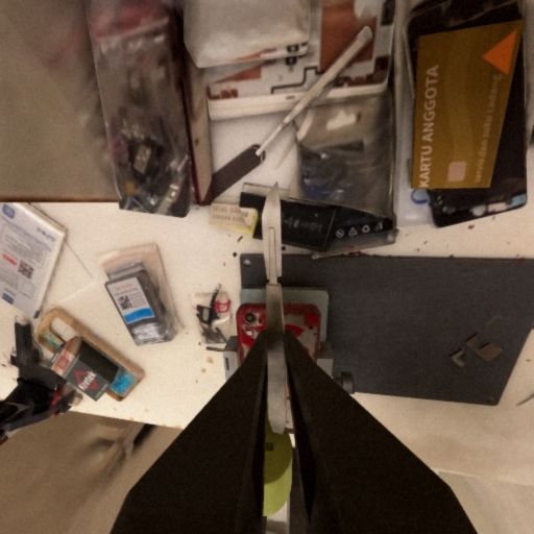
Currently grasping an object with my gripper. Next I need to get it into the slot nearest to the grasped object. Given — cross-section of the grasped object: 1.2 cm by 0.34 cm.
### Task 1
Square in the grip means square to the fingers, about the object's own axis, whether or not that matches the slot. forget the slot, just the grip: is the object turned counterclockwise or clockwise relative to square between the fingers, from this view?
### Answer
clockwise

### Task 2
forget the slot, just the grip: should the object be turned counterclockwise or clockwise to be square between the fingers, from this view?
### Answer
counterclockwise

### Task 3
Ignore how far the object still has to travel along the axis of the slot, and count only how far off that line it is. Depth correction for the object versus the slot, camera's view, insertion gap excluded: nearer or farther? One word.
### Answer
nearer

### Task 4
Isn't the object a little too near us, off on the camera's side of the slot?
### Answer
No

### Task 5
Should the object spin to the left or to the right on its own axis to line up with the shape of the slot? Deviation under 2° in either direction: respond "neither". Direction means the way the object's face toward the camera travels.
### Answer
Right

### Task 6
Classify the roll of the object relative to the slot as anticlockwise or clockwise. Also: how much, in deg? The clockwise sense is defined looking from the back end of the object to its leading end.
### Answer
9° clockwise

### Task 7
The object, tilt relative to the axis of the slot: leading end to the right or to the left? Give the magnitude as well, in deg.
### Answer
1° right

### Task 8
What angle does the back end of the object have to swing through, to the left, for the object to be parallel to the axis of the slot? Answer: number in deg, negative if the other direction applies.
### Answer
-1

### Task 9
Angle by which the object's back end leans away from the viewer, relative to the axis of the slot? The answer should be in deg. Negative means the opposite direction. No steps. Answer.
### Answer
1

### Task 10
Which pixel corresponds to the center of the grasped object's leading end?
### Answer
(278,431)

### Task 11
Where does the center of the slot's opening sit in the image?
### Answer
(263,446)

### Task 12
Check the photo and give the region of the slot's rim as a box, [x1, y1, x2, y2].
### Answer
[252, 440, 274, 451]

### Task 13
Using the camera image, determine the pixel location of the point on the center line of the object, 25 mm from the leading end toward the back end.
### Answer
(277,401)

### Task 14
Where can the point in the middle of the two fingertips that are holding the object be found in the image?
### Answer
(275,338)

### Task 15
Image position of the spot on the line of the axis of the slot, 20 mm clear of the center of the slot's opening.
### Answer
(262,423)

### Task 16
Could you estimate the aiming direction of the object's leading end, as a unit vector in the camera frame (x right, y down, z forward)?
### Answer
[0.04, 0.96, 0.29]

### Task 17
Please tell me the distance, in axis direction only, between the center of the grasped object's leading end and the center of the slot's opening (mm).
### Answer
8

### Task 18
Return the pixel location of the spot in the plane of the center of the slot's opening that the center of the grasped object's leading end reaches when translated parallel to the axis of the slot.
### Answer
(278,439)
